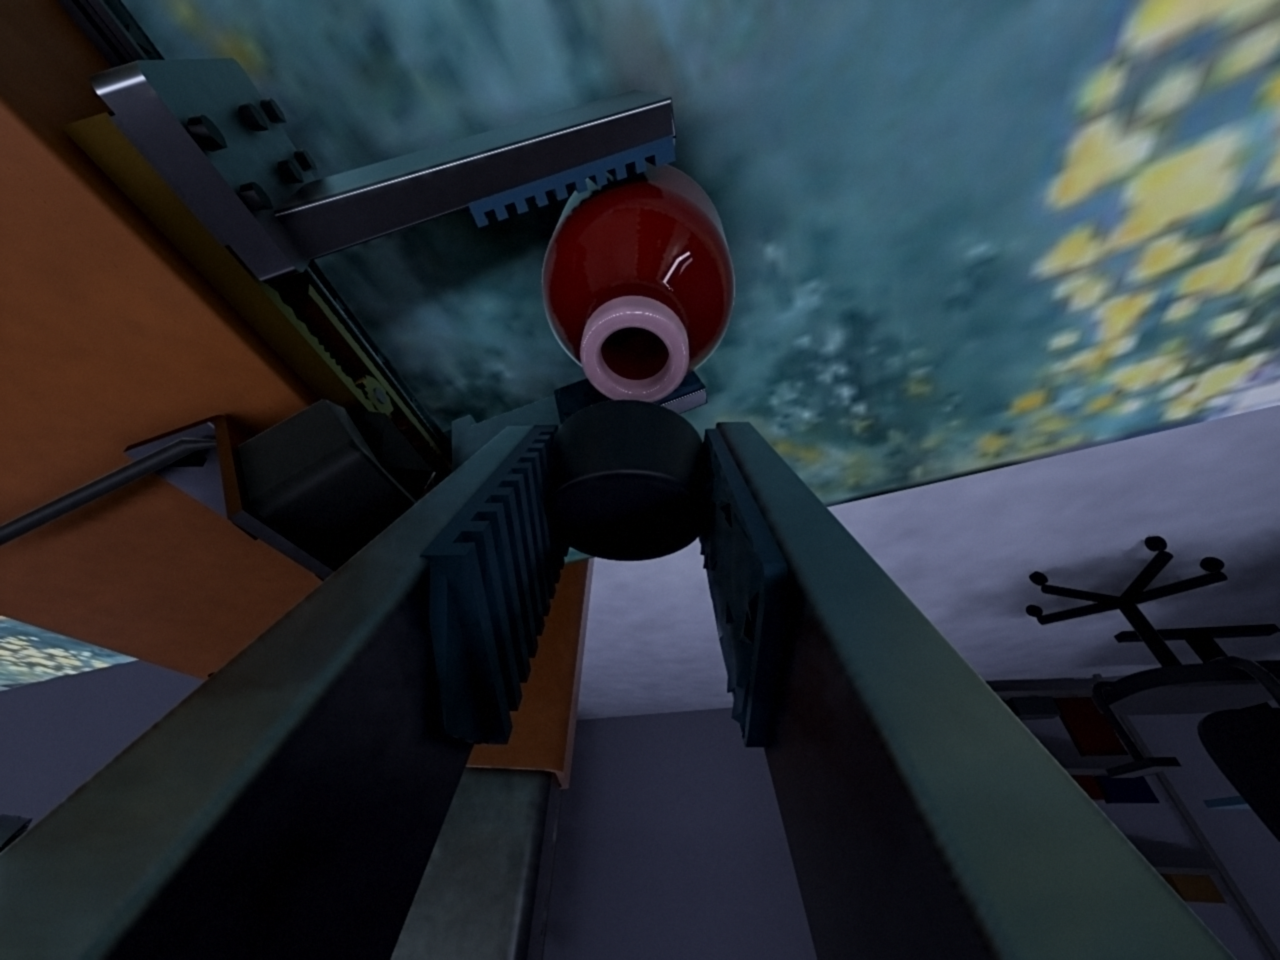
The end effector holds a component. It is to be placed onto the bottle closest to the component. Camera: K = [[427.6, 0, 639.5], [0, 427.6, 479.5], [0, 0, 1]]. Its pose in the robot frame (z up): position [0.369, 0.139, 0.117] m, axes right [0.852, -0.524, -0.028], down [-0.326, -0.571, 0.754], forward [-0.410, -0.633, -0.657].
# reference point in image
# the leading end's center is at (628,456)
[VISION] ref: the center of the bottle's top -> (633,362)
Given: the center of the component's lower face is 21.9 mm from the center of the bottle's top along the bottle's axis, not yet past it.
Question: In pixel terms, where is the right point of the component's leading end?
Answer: (702,460)
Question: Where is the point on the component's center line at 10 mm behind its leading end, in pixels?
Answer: (626,503)
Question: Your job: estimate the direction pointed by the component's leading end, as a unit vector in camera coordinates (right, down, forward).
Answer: [0.01, -0.78, 0.63]
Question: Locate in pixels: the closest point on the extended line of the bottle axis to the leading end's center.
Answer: (628,439)
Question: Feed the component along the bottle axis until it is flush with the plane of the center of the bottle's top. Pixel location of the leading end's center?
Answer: (633,380)
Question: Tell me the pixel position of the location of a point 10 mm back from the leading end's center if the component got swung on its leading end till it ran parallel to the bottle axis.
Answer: (625,502)
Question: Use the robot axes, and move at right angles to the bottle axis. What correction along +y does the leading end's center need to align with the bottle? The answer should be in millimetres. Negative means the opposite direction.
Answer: +3.4
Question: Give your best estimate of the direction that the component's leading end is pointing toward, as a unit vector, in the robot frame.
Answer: [0.01, 0.04, -1.00]
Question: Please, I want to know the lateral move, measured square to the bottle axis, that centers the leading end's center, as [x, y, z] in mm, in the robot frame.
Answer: [2.3, 3.4, 0.0]
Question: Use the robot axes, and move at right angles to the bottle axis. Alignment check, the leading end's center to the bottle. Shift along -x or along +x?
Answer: +x
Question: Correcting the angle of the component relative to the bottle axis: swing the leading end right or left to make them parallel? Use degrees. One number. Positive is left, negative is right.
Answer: -1
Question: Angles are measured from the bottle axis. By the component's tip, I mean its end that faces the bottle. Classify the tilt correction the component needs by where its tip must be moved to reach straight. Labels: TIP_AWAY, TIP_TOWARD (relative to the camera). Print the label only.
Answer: TIP_AWAY
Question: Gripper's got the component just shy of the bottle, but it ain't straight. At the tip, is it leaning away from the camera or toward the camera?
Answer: Toward
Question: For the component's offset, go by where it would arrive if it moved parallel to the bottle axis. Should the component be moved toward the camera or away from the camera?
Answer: toward the camera
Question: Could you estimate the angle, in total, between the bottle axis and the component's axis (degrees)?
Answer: 2°
